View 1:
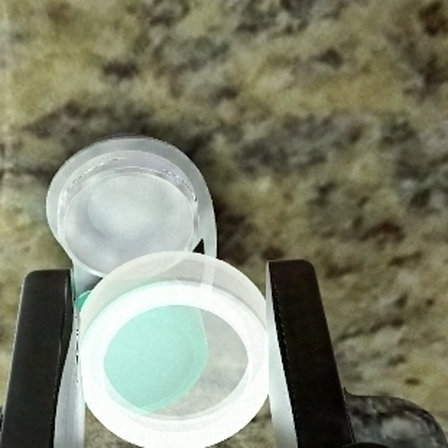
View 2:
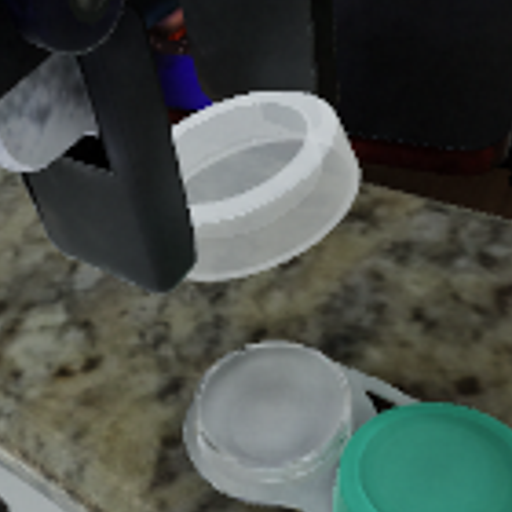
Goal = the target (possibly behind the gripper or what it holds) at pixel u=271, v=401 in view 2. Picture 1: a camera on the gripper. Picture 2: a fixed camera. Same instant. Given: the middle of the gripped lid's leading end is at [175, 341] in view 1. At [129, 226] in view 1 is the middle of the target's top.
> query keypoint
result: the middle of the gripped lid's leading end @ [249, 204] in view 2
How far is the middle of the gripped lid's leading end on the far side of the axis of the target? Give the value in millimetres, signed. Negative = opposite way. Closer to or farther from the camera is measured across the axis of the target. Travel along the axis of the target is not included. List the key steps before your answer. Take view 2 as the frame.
View 2: leading end at [249, 204], target at [271, 401]
View 1: leading end at [175, 341], target at [129, 226]
Let g be the gap along the axis, d the offset away from view 2's camera, and s the offset to the right in view 2
s ≈ 0.4 mm
In view 2 it looks 27.8 mm out along the axis: 0.6 g + 0.8 d = 27.8
In view 1 it looks 18.9 mm out along the axis: 0.6 g - 0.51 d + 0.62 s = 18.9
Solving: g = 37.0 mm, d = 7.0 mm
Final answer: 7.0
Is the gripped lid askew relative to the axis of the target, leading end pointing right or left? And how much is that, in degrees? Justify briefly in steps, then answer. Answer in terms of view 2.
Leading end at [249, 204]
10 mm back along its center line: [225, 144]
If it were straight, that would be at [242, 145]
The difference has a component of 17.2 px left
At about 7.57 px/mm, that's 17.2 / 7.57 = 2.3 mm
Its rear end leans asin(2.3 / 10) = 13° that way, so its leading end points right
Final answer: Right, 13°
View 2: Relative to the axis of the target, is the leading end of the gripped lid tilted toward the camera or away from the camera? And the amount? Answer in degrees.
Toward, 6°
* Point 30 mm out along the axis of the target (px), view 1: [138, 334]
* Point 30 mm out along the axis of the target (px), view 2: [255, 274]
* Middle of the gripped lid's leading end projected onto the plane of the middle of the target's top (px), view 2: [269, 369]
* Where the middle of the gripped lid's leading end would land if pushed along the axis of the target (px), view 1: [157, 206]
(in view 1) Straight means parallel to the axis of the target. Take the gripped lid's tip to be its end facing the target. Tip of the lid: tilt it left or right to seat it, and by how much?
Left by 3°
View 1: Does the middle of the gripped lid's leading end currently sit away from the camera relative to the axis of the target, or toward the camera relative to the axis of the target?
Toward
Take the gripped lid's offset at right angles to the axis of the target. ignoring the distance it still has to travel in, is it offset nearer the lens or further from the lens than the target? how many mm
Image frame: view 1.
nearer the lens, 4.0 mm
